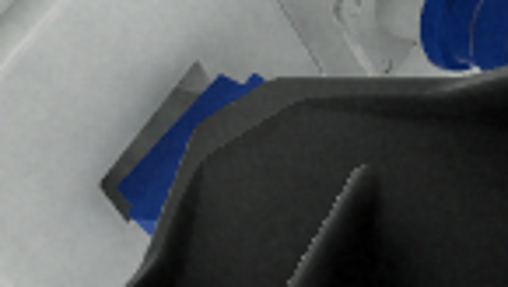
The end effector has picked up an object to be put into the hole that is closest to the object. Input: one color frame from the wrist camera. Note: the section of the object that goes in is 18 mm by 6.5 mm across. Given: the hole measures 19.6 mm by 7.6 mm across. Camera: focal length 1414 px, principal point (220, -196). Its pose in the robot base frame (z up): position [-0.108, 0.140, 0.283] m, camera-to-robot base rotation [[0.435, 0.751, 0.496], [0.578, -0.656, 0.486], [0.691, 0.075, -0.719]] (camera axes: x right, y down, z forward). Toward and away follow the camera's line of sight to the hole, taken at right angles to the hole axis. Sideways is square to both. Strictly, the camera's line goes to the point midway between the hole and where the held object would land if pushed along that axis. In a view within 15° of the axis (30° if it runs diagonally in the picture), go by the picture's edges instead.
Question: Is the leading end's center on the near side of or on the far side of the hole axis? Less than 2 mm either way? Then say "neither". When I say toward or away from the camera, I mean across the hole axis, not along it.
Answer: neither

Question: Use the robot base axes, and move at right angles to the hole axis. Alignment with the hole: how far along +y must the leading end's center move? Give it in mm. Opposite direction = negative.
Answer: 0

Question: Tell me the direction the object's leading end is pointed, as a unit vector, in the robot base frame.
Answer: [0.27, 0.24, -0.93]

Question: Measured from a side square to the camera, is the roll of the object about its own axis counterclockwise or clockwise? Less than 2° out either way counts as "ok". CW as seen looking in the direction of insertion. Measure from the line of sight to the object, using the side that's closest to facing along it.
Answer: clockwise

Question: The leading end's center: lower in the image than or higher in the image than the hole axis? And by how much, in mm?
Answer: 0 mm

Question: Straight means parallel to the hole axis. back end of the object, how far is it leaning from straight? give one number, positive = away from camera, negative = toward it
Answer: -20°

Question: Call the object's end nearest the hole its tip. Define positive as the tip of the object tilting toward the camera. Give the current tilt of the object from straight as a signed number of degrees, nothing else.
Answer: -20

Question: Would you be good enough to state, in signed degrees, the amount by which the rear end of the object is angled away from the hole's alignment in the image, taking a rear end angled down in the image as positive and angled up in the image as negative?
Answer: +6°

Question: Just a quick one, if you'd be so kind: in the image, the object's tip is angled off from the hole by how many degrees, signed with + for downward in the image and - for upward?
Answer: -6°

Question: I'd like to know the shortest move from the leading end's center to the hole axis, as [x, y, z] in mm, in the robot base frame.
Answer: [0.3, 0.1, 0.0]
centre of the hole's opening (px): (164, 140)
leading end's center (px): (186, 148)
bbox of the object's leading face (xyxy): [115, 73, 254, 224]
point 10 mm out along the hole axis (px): (221, 162)
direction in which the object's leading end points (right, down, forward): [-0.39, -0.03, 0.92]
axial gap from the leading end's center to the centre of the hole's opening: 4 mm
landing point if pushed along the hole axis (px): (162, 139)
